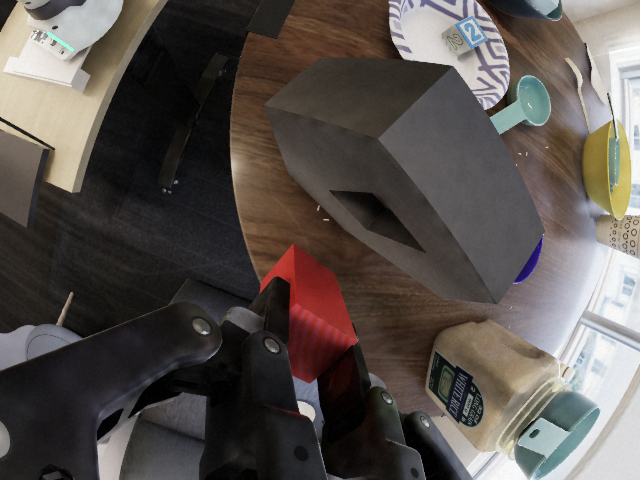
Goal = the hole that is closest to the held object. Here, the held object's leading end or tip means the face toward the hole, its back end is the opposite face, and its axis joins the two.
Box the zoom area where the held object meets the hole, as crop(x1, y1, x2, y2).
crop(200, 110, 490, 400)
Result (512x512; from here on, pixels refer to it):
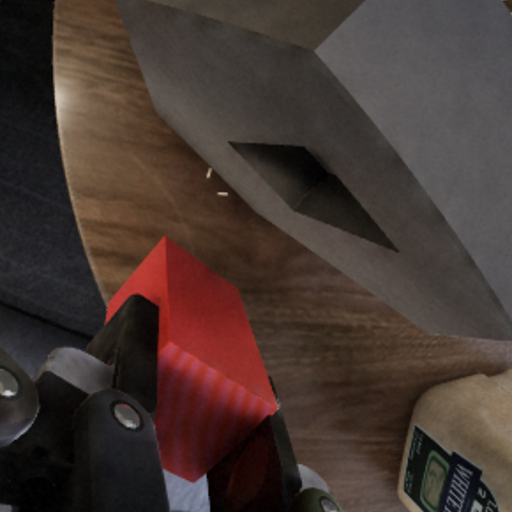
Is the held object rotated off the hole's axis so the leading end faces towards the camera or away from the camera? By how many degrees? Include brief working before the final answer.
If it were straight, the held object would be seen about 95° from end-on
It's seen about 108° from end-on
Its back end leans 108 - 95 = 13° away from the camera, so its leading end points towards the camera
Final answer: 13° towards
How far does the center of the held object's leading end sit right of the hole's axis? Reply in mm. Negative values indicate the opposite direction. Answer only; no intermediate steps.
4.9
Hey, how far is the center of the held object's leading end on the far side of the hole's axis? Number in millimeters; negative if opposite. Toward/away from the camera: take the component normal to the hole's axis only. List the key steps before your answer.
Leading end at (213, 308), hole at (299, 187)
Gap along the axis ≈ 37.7 mm
Pushed straight in, it lands at (314, 199)
Its miss has a component of 1.3 px towards the camera
Scale that way ≈ 0.81 px/mm
Offset = 1.3 / 0.81 = 1.6 mm
Final answer: -1.6
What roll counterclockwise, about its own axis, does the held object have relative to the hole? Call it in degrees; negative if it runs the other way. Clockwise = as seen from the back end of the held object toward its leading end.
0
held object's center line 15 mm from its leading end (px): (175, 348)
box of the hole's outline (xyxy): [226, 141, 401, 253]
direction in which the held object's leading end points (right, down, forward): [0.64, -0.74, -0.19]
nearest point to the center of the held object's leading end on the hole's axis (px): (199, 294)
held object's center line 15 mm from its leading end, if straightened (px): (172, 350)
